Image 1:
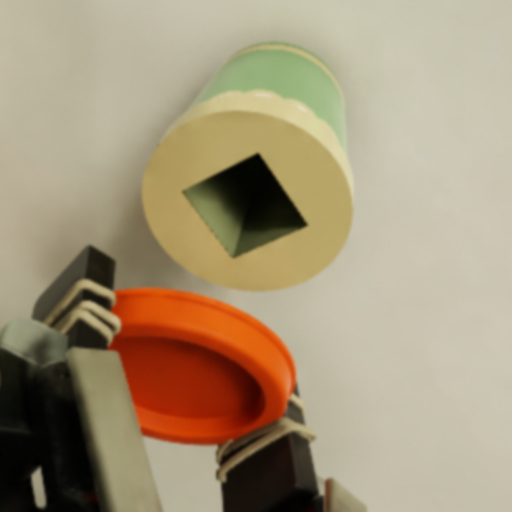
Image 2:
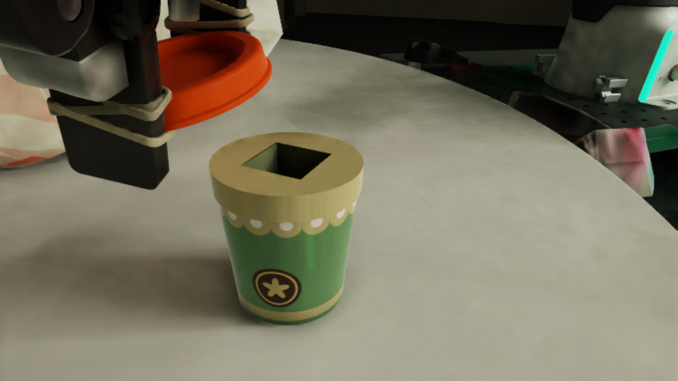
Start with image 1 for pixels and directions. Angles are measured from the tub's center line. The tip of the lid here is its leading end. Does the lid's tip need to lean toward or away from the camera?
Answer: It needs to lean away from the camera.

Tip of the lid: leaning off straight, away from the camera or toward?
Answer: Toward

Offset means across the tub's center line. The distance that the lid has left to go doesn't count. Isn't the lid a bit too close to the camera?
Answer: No

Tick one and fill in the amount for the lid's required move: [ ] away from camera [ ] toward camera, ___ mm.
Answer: Toward camera, 29 mm

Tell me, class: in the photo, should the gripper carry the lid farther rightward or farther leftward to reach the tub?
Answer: It should carry it farther rightward.

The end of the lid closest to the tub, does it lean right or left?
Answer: It leans left.

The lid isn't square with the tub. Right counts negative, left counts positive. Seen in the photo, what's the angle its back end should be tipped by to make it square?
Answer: 5°

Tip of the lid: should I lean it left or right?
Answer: Right.
